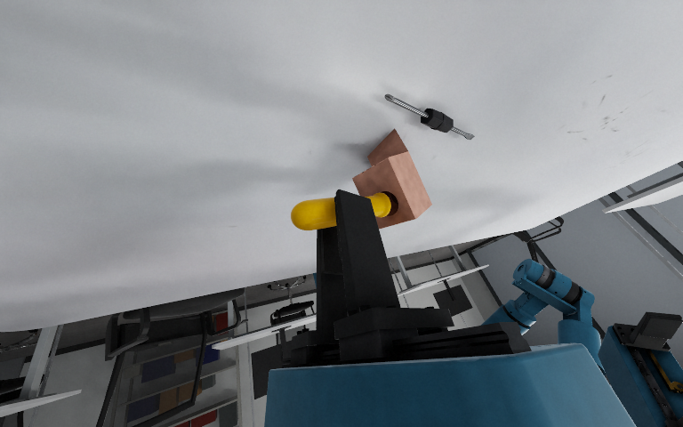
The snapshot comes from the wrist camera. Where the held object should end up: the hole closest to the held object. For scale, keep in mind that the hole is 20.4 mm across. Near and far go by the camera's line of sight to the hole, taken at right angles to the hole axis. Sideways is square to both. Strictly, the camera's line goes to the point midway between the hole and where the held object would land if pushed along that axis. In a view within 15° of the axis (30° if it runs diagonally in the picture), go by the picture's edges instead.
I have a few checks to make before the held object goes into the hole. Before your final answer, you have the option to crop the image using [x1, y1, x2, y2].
[270, 150, 410, 290]
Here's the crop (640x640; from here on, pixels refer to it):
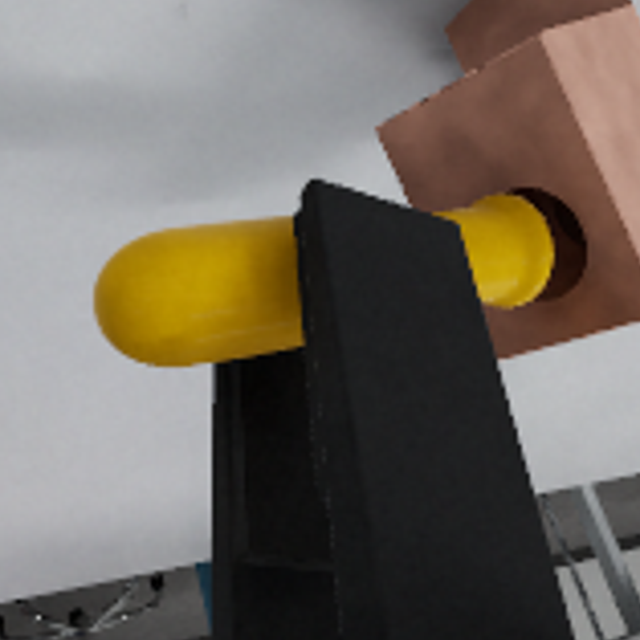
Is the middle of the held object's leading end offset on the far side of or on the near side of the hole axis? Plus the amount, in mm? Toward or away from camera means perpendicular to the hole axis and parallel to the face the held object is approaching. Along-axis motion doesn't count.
2.0 mm to the far side
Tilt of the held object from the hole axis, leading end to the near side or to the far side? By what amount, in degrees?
2° to the near side
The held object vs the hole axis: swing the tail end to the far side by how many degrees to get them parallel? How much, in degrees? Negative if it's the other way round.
-2
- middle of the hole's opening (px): (531, 245)
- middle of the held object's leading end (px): (510, 249)
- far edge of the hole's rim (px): (490, 269)
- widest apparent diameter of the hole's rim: 119 px
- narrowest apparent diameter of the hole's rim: 100 px
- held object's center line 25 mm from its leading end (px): (406, 264)
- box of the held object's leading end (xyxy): [467, 193, 556, 305]
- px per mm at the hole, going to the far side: 4.9
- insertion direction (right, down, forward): [0.64, -0.33, 0.70]
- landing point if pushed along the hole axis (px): (519, 244)
